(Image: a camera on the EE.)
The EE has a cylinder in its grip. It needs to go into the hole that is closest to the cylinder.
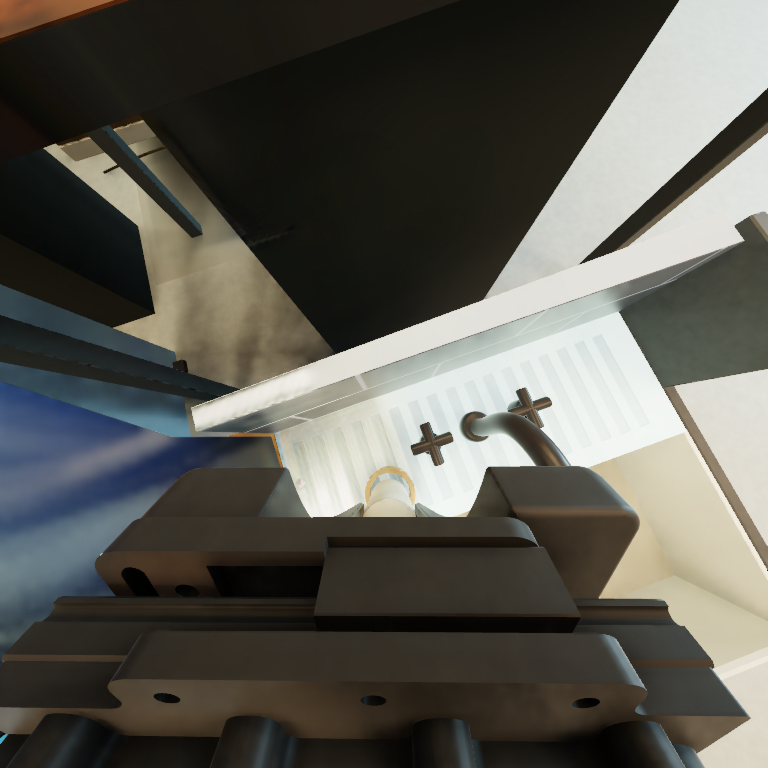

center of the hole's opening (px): [390, 494]
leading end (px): [389, 498]
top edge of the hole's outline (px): [390, 472]
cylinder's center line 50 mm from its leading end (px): [389, 513]
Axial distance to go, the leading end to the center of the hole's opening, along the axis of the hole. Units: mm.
Can't tell exactly when looking along the axis: about 0 to 16 mm. A side view would help.
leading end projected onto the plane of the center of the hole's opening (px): [389, 498]
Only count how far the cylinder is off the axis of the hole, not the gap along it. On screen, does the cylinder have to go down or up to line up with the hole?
Up
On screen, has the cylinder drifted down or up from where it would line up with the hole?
Down
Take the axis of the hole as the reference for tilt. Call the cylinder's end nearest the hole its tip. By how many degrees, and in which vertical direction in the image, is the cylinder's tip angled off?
3° down
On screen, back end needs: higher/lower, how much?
Lower, 3°
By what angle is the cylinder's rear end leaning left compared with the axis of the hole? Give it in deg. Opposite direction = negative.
-1
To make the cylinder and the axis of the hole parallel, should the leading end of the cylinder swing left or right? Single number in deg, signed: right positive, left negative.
1
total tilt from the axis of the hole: 3°
